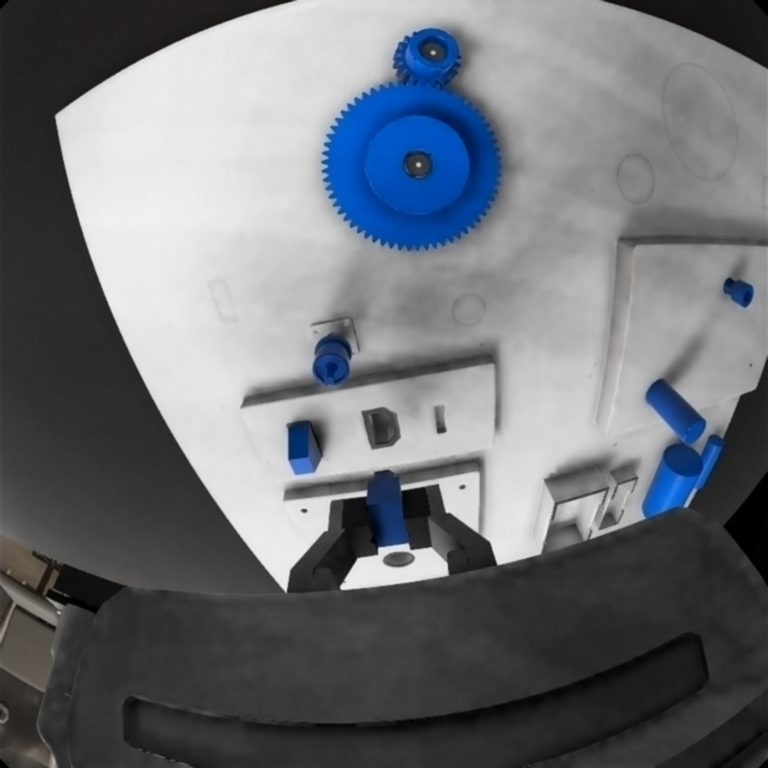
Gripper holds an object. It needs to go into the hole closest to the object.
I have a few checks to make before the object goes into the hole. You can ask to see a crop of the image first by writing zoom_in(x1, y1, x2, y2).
zoom_in(240, 350, 480, 590)
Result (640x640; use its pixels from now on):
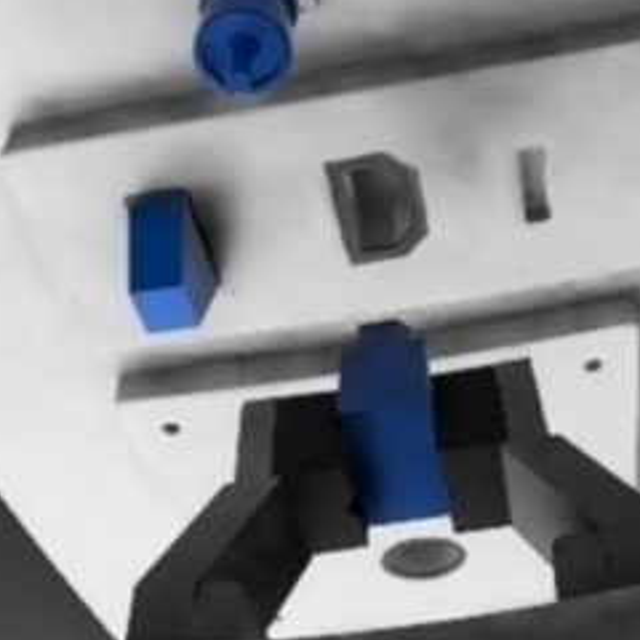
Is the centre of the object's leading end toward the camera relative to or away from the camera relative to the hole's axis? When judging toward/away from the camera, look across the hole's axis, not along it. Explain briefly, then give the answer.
Leading end at [393, 363], hole at [380, 210]
Gap along the axis ≈ 27.4 mm
Pushed straight in, it lands at [383, 250]
Its miss has a component of 40.7 px away from the camera
Scale that way ≈ 4.32 px/mm
Offset = 40.7 / 4.32 = 9.4 mm
Final answer: away
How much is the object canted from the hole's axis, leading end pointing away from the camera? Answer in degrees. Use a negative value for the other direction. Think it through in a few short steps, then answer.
Leading end at [393, 363]
20 mm back along its center line: [396, 440]
If it were straight, that would be at [401, 465]
The difference has a component of 21.0 px toward the camera
At about 4.11 px/mm, that's 21.0 / 4.11 = 5.1 mm
Its rear end leans asin(5.1 / 20) = 15° that way, so its leading end points away from the camera
Final answer: 15
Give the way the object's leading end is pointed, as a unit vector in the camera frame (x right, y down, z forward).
[-0.02, -0.30, 0.95]
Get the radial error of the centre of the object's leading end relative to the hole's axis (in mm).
9.4 mm
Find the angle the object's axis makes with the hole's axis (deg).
15°
